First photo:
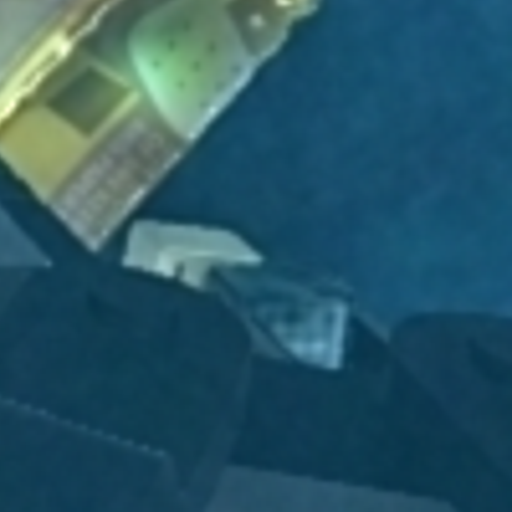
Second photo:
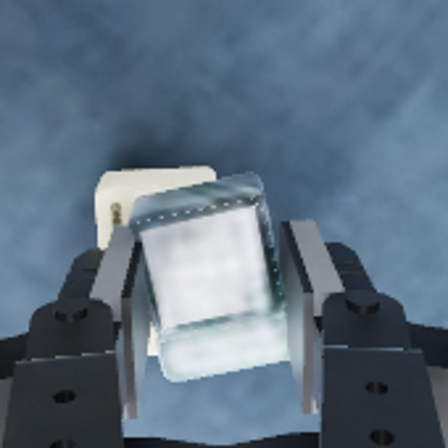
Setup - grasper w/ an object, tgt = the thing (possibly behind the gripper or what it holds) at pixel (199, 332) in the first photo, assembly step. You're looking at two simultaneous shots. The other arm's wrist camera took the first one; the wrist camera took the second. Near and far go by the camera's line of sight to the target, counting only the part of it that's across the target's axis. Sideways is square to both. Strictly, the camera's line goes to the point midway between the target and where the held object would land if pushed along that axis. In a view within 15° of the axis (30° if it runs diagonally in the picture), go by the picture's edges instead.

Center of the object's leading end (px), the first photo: (256, 328)
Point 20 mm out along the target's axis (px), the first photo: (247, 380)
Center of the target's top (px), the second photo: (160, 275)
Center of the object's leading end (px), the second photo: (213, 260)
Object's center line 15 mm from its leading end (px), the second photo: (214, 289)
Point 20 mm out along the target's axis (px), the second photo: (156, 317)
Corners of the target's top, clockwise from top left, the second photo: (93, 191), (215, 185), (222, 354), (108, 360)
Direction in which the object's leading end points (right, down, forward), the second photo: [-0.02, -0.27, 0.96]
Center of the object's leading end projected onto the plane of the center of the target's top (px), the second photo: (212, 255)
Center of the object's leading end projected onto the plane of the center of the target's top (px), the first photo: (249, 321)

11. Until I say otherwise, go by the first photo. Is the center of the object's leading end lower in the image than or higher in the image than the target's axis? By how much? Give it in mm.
Higher, 10.1 mm

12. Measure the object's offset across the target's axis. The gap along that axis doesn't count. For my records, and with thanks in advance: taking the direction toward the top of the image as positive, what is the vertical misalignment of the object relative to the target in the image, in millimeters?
+10.1 mm

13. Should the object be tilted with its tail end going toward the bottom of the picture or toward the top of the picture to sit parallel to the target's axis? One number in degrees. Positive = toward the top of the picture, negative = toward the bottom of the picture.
1

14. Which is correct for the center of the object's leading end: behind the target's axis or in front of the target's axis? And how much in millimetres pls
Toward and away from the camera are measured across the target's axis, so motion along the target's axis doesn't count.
Behind, 7.0 mm

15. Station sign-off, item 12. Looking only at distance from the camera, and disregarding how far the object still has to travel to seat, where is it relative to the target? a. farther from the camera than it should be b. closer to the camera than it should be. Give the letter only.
a

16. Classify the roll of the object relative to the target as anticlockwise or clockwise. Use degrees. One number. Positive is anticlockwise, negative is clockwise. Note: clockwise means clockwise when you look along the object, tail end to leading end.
10

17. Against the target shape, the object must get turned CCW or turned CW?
CW
